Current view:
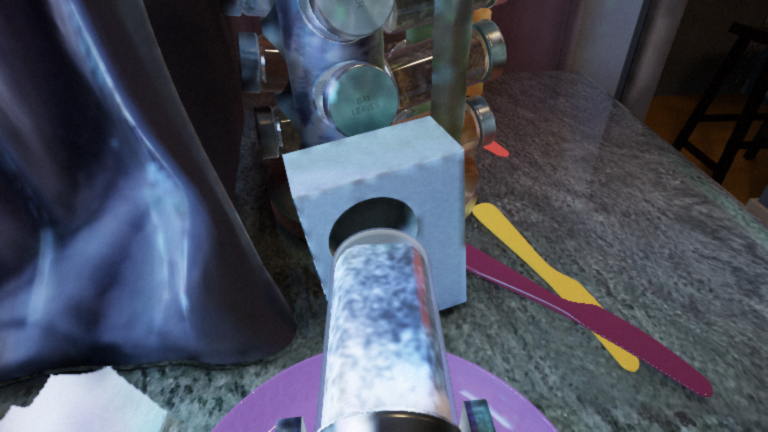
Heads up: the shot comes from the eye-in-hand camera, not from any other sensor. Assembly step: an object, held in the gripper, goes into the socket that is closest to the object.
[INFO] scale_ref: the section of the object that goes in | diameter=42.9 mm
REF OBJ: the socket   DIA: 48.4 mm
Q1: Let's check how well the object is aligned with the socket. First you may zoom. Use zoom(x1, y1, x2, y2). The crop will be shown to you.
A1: zoom(260, 40, 650, 430)
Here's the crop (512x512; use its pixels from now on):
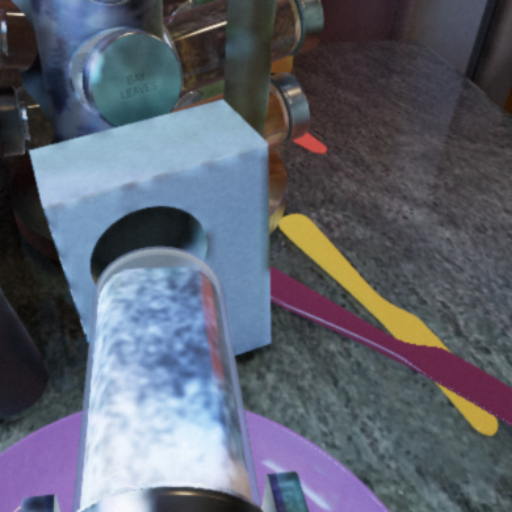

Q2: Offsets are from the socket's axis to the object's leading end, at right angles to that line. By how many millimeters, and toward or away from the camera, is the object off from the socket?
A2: 13 mm toward the camera.

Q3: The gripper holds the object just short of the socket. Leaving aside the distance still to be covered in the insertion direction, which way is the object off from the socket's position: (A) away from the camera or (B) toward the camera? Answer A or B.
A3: B
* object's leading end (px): (158, 292)
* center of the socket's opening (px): (150, 257)
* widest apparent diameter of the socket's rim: 122 px
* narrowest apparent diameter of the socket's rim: 91 px
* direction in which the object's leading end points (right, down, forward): [-0.03, -0.60, 0.80]
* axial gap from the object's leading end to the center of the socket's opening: 32 mm
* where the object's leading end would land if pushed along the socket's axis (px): (134, 237)
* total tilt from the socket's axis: 15°
